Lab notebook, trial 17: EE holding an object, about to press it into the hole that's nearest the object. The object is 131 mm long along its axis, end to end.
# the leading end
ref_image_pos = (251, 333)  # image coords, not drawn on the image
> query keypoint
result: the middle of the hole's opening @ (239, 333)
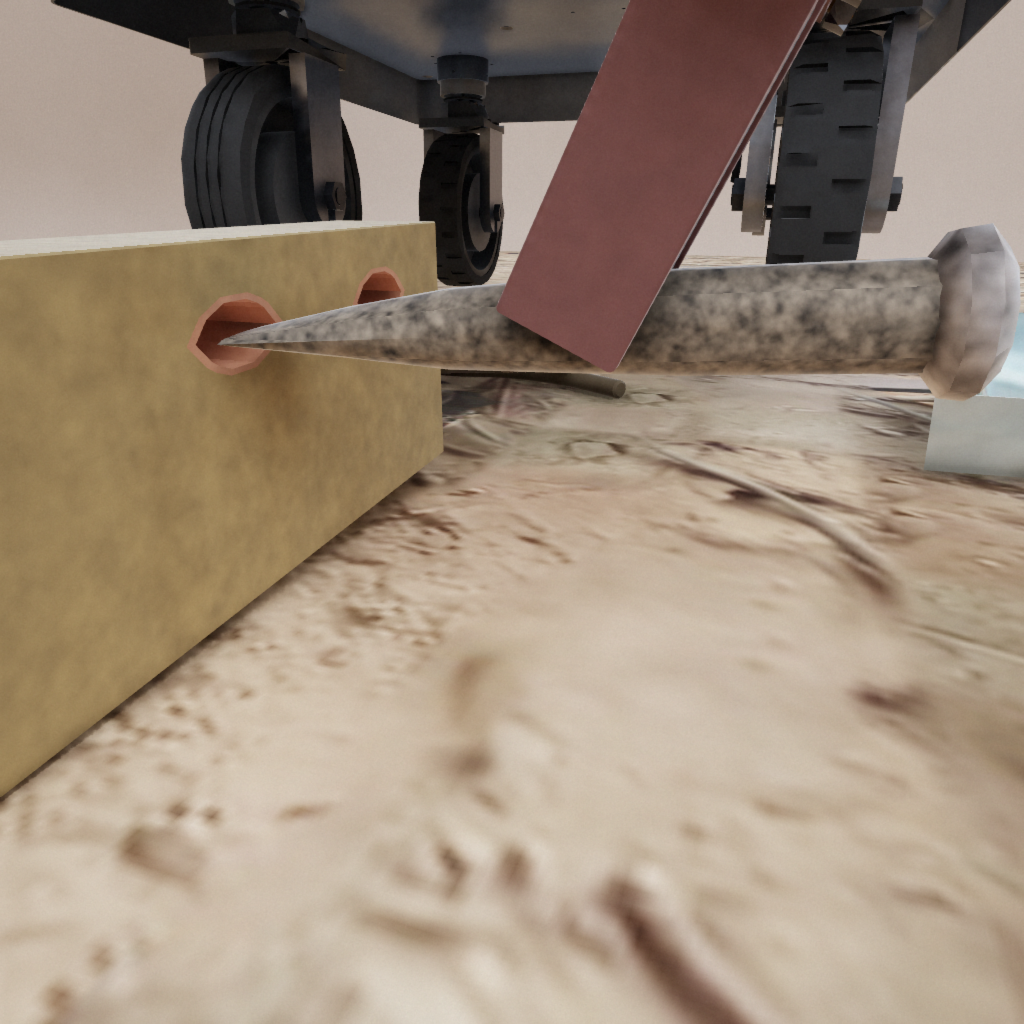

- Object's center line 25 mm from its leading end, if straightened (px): (366, 340)
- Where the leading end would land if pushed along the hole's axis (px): (238, 333)
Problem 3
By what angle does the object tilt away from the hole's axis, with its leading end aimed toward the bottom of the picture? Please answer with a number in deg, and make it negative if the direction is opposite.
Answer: 4
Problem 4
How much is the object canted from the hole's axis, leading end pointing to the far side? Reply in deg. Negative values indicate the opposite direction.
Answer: -3
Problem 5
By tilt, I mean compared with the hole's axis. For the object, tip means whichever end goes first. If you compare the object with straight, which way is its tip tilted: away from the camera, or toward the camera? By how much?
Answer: Toward the camera, 3 degrees
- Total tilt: 5°
